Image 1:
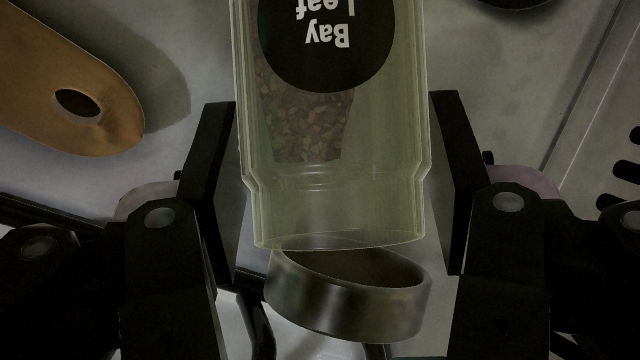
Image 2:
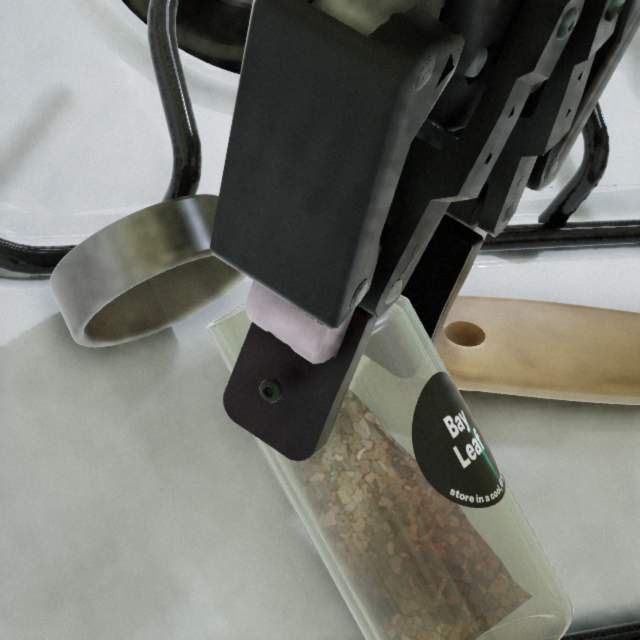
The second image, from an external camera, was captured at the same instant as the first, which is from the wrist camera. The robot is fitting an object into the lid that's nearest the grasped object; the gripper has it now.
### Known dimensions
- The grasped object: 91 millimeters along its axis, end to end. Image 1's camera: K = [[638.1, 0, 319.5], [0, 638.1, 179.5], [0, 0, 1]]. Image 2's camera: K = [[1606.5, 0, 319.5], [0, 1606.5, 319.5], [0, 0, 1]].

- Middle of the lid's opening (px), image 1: [353, 259]
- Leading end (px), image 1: [339, 239]
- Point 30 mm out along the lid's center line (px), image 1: [377, 149]
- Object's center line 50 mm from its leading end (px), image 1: [325, 15]
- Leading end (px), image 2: [285, 283]
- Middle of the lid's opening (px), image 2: [166, 299]
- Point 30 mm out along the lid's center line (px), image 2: [225, 422]
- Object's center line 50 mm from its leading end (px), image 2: [398, 490]
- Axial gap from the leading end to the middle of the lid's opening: 11.3 mm
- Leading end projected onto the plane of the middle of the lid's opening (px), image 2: [261, 237]
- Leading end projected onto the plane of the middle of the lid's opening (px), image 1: [329, 286]
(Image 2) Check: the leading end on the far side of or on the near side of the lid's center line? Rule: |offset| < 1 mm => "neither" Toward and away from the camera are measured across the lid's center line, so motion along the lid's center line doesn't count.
Near side
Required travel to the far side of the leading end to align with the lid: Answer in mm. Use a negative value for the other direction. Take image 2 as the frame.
11.1
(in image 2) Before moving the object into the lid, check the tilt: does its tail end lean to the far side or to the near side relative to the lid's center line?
Far side
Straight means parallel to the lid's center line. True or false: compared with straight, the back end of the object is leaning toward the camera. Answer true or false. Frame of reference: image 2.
false
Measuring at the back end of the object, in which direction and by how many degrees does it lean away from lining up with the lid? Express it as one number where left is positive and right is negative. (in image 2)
-3°
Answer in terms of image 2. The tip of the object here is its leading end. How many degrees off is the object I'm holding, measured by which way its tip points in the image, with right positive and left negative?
-3°
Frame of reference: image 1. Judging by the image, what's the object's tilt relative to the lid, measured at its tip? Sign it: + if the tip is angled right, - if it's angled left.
16°
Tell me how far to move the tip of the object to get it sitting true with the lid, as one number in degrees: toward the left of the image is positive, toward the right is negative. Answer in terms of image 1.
16°
